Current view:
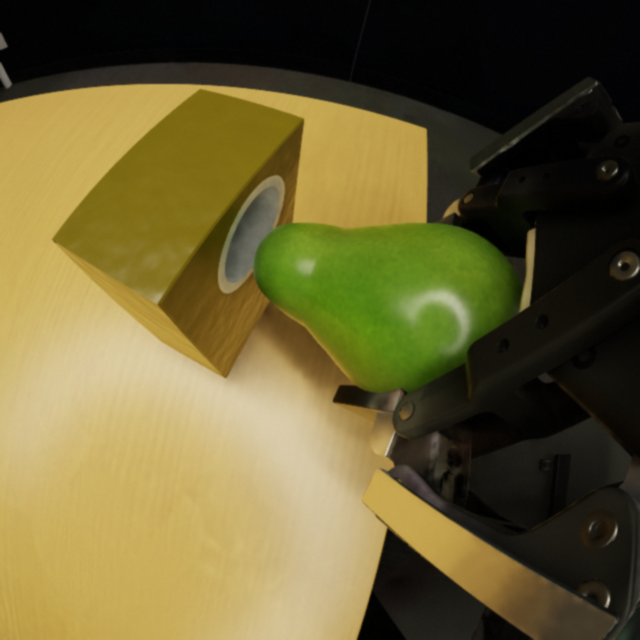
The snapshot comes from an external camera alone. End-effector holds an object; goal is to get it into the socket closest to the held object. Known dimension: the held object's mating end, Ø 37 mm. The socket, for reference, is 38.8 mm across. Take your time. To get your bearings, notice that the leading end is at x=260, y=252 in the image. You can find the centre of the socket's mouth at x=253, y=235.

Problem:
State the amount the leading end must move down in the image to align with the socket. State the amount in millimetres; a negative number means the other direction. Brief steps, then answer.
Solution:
Leading end at x=260, y=252, socket at x=253, y=235
Gap along the axis ≈ 4.1 mm
Pushed straight in, it lands at x=251, y=247
Its miss has a component of 12.5 px down in the image
Scale that way ≈ 2.69 px/mm
Offset = 12.5 / 2.69 = 4.6 mm
So: -4.6
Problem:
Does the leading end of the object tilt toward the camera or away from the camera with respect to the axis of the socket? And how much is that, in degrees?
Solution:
Away, 7°
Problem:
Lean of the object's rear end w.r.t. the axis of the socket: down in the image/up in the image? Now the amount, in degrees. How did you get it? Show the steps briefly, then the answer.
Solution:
Leading end at x=260, y=252
50 mm back along its center line: x=387, y=303
If it were straight, that would be at x=382, y=311
The difference has a component of 9.6 px up in the image
At about 2.81 px/mm, that's 9.6 / 2.81 = 3.4 mm
Its rear end leans asin(3.4 / 50) = 4° that way, so its leading end points down in the image
So: Up, 4°
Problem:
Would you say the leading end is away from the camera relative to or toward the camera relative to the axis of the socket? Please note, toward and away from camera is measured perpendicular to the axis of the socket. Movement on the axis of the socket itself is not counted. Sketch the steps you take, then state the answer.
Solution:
Leading end at x=260, y=252, socket at x=253, y=235
Gap along the axis ≈ 4.1 mm
Pushed straight in, it lands at x=251, y=247
Its miss has a component of 2.8 px away from the camera
Scale that way ≈ 0.82 px/mm
Offset = 2.8 / 0.82 = 3.4 mm
So: Away
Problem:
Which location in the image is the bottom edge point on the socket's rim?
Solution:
x=231, y=283
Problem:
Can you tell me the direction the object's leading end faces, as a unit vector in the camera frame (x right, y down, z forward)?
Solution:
[-0.91, -0.39, 0.16]
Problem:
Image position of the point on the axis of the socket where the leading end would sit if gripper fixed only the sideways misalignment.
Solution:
x=263, y=239
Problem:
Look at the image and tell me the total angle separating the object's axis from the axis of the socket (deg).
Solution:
8°
